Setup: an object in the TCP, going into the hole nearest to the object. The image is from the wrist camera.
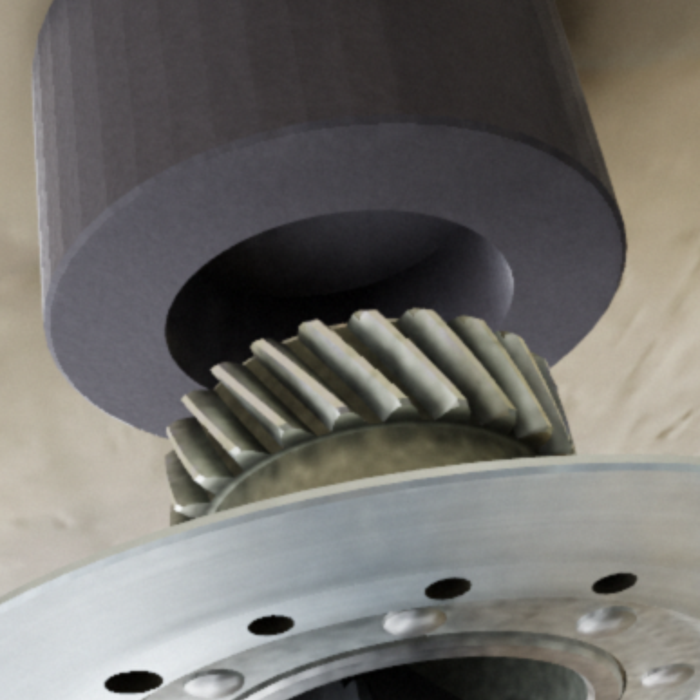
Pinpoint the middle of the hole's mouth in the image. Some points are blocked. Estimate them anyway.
(341, 321)

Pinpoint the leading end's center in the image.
(361, 422)

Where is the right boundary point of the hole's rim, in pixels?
(513, 290)

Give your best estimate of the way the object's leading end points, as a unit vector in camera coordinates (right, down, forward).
[-0.14, -0.84, 0.53]

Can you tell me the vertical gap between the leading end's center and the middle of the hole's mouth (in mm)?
22.7 mm

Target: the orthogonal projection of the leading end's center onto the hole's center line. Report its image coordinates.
(366, 466)

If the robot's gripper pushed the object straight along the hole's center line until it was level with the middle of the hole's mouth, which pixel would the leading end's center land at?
(333, 269)

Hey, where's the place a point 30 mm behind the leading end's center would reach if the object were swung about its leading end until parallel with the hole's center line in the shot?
(403, 660)

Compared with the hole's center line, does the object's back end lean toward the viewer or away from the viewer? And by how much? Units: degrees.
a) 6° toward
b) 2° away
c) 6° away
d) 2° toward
a

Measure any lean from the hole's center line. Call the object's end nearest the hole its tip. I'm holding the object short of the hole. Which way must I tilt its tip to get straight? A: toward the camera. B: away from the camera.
A

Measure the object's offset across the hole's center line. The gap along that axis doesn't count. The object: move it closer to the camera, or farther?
Farther

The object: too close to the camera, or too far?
Too close

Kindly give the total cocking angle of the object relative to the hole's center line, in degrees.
6°
